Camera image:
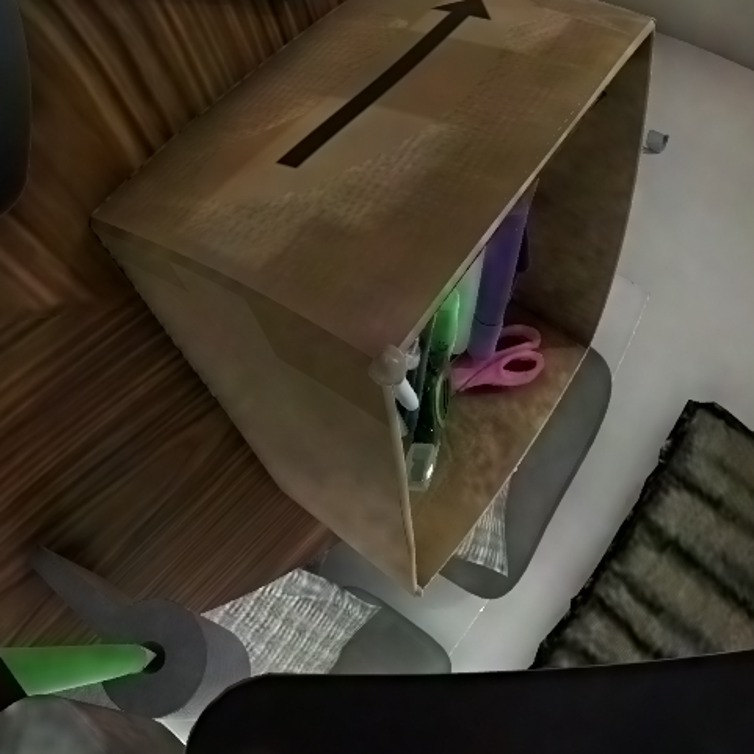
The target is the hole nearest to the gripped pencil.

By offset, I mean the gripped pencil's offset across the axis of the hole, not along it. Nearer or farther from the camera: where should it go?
farther

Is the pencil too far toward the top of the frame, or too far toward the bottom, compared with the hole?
Too far toward the top

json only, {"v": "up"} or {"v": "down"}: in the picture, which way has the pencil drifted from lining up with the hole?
{"v": "up"}

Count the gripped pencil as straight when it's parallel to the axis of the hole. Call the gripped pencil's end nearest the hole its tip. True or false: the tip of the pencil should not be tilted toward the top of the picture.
True

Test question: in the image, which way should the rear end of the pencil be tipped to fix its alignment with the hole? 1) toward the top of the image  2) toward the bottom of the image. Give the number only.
1

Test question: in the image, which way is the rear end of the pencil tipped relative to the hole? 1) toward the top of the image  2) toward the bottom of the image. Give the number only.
2

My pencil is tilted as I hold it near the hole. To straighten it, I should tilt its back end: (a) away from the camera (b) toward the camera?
a
